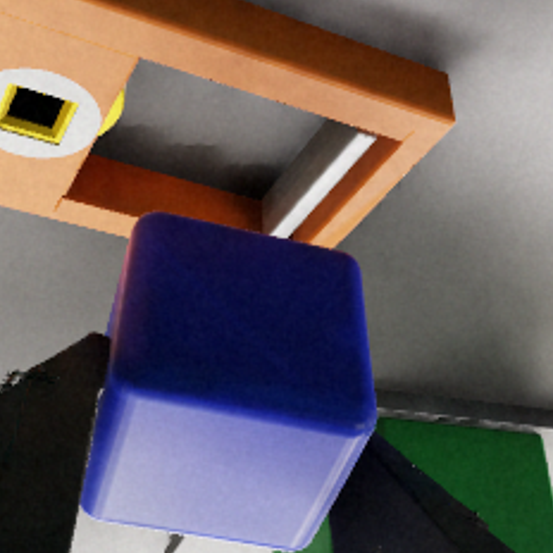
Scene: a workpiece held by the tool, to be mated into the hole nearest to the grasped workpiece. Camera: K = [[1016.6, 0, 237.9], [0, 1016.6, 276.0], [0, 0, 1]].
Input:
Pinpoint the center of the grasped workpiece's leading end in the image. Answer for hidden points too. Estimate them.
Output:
(226, 300)

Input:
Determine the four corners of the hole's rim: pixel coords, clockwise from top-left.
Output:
(138, 57), (401, 142), (294, 257), (62, 197)

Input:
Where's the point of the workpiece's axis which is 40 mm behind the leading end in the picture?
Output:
(221, 476)

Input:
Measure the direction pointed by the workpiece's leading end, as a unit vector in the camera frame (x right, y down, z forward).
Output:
[0.01, -0.67, 0.74]

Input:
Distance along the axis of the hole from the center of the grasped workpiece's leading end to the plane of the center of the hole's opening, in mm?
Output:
31.1 mm

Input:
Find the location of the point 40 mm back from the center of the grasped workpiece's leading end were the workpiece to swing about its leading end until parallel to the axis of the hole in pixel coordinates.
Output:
(227, 507)

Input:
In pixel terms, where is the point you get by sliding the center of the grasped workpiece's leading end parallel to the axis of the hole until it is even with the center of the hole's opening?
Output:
(225, 169)

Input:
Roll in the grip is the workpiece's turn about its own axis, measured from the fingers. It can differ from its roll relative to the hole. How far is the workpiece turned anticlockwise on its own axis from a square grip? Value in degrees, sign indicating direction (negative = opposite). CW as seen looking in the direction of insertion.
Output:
10

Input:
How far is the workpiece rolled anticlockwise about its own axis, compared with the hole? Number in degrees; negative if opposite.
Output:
10

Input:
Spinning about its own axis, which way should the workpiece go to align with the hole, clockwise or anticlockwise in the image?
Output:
It should go clockwise.

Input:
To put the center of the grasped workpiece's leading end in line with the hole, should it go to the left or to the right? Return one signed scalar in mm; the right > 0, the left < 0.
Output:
0.2

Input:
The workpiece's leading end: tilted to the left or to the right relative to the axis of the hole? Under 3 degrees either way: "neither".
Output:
neither

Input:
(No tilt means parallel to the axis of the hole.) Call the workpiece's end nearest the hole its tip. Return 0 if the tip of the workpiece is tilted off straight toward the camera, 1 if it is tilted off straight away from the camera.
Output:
1

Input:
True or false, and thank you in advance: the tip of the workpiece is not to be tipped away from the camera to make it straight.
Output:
True

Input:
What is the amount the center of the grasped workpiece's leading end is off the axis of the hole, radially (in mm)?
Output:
0.5 mm
